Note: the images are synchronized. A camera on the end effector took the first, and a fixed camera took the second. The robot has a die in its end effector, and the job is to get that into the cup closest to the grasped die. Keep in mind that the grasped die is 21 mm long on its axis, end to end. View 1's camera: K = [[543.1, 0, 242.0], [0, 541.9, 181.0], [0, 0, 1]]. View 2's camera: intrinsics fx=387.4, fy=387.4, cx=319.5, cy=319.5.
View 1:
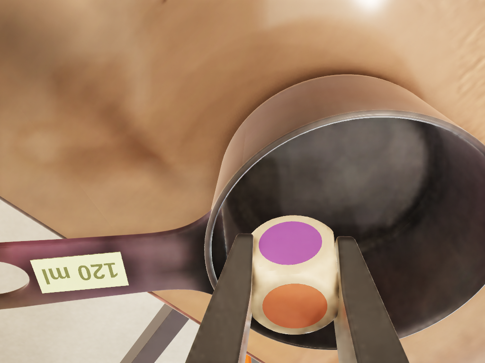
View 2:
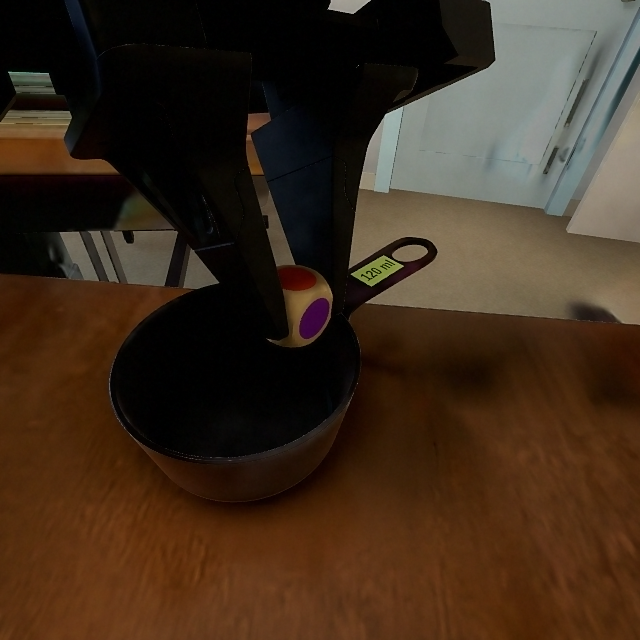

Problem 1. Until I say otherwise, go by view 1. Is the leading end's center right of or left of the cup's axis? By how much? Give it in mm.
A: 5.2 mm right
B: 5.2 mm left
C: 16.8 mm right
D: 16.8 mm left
D
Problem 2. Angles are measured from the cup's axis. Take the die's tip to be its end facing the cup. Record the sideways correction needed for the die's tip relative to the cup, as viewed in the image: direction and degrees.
Left, 6°
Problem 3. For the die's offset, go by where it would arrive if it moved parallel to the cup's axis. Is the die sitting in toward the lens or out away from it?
in
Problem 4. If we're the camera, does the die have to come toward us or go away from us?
away from us
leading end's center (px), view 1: (292, 245)
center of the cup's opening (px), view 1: (359, 248)
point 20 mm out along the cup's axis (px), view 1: (379, 302)
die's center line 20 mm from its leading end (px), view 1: (294, 302)
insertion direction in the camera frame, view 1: [-0.05, -0.53, 0.84]
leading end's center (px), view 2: (290, 329)
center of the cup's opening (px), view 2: (241, 350)
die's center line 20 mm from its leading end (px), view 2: (293, 281)
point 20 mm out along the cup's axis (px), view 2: (235, 306)
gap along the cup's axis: 1.7 mm
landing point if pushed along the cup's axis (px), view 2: (290, 333)
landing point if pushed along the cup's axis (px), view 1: (291, 240)
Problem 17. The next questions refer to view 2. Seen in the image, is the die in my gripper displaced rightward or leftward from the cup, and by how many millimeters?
Rightward, 17.6 mm
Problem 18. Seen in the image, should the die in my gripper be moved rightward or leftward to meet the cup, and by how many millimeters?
Leftward, 17.6 mm
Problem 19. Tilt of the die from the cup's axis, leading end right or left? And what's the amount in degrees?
left, 3°
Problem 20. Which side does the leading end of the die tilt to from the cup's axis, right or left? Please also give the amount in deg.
left, 3°
